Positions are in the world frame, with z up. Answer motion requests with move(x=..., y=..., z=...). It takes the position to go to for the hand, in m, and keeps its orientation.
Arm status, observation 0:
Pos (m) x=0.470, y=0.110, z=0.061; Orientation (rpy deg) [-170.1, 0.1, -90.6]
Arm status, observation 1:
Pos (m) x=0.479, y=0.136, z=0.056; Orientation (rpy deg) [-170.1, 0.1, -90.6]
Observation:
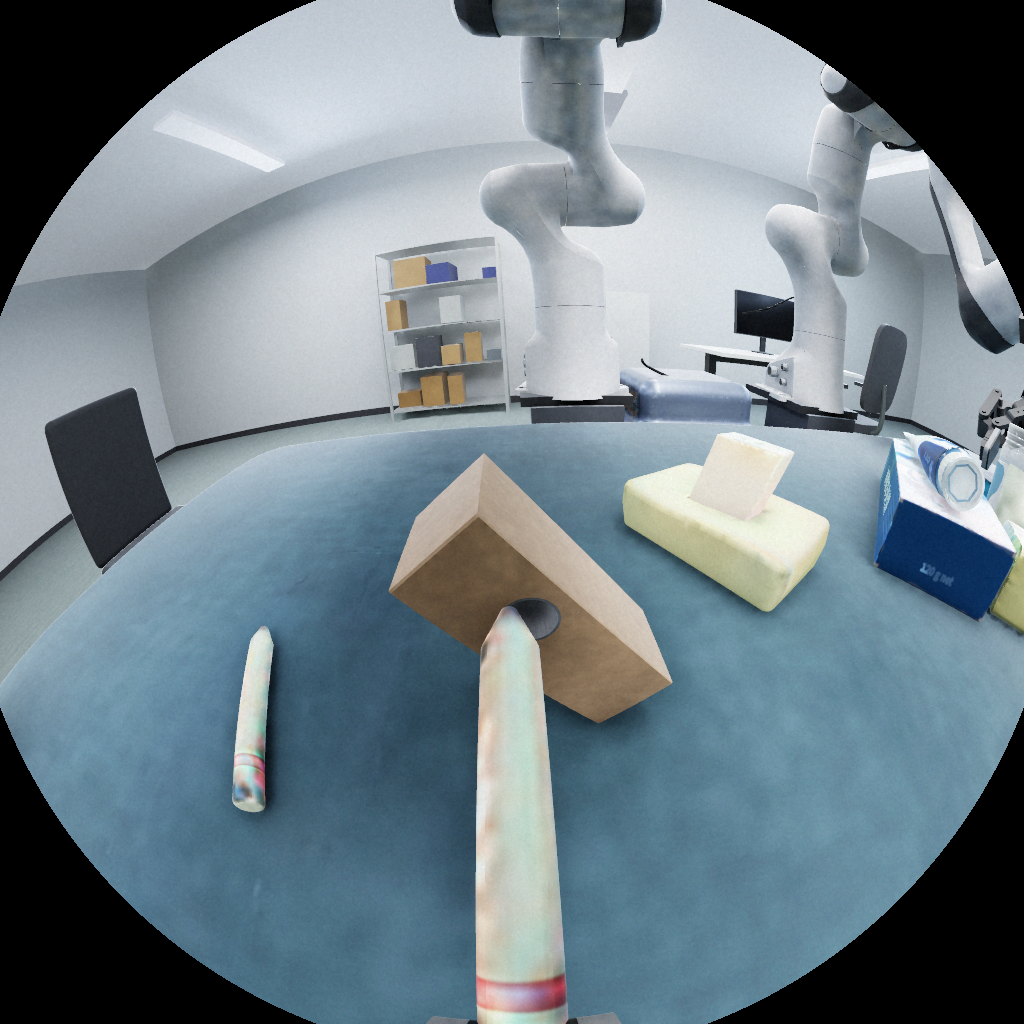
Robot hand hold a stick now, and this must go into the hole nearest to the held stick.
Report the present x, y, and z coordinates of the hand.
x=0.479, y=0.136, z=0.056
